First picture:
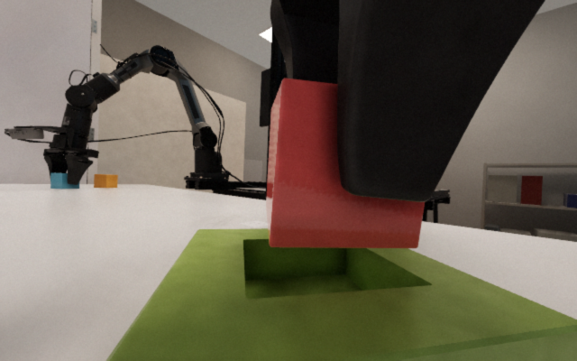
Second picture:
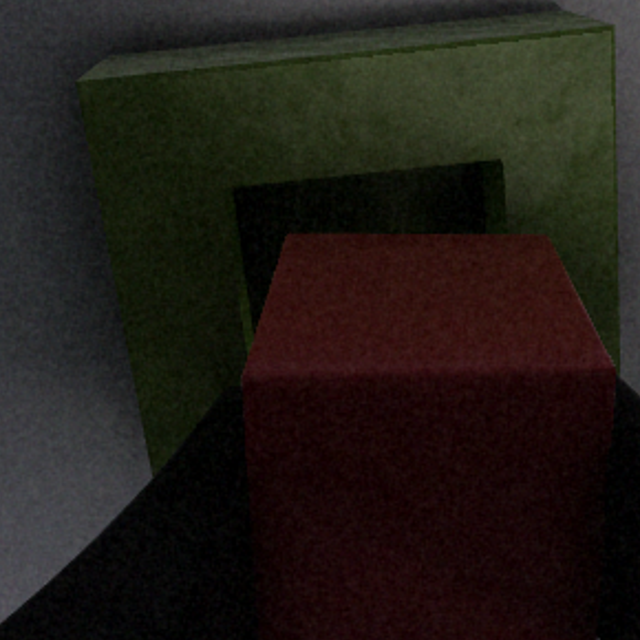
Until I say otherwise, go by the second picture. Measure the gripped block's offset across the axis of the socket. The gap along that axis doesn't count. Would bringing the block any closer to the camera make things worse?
No
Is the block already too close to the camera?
No
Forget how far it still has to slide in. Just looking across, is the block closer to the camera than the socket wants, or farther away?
farther away
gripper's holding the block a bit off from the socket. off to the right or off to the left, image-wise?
to the right
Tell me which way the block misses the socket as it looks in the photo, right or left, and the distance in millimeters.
Right, 4 millimeters
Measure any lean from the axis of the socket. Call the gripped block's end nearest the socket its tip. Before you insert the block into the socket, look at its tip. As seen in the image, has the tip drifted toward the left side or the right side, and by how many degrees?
The right side, 7 degrees
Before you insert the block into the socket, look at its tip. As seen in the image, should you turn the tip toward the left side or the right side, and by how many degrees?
The left side, 7 degrees
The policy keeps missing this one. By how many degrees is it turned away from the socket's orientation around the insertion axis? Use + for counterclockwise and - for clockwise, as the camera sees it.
-5°
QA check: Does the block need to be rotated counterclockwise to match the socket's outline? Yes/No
Yes
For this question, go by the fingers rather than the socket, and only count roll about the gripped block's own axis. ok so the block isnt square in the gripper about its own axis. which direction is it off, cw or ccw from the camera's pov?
cw
